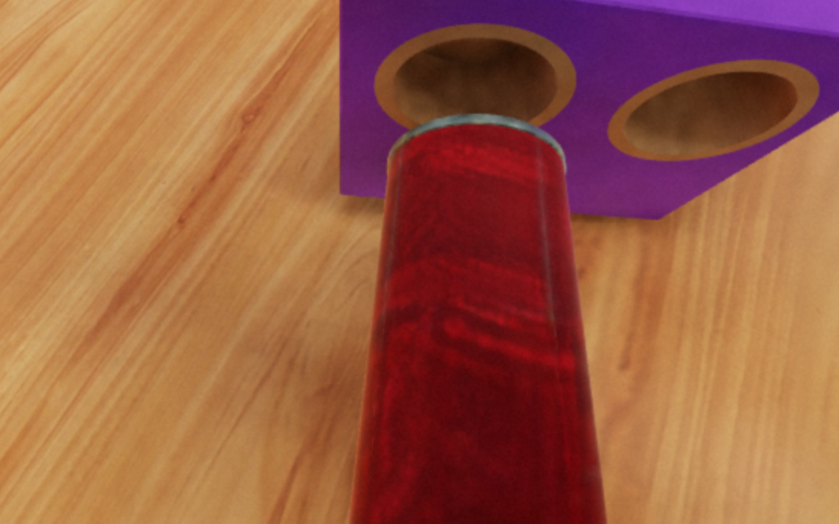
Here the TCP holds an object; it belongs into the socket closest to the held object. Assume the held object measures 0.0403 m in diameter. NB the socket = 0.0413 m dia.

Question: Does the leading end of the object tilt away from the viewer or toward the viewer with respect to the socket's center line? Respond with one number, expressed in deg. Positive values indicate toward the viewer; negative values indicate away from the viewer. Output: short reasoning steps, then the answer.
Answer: If it were straight, the object would be seen about 64° from end-on
It's seen about 57° from end-on
Its back end leans 64 - 57 = 7° toward the viewer, so its leading end points away from the viewer
Answer: -7

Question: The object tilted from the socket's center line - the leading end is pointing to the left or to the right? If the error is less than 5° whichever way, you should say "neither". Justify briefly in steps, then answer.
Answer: Leading end at [474, 167]
50 mm back along its center line: [475, 409]
If it were straight, that would be at [481, 411]
The difference has a component of 5.7 px to the left
At about 5.62 px/mm, that's 5.7 / 5.62 = 1.0 mm
Its back end leans asin(1.0 / 50) = 1° that way, so its leading end points to the right
Answer: neither

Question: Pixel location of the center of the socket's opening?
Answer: [473, 93]

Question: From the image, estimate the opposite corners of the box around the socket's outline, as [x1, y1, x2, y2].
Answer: [391, 38, 557, 134]

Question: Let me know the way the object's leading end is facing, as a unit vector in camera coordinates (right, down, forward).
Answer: [0.05, -0.83, 0.56]

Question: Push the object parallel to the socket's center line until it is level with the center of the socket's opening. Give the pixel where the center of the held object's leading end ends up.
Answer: [473, 91]
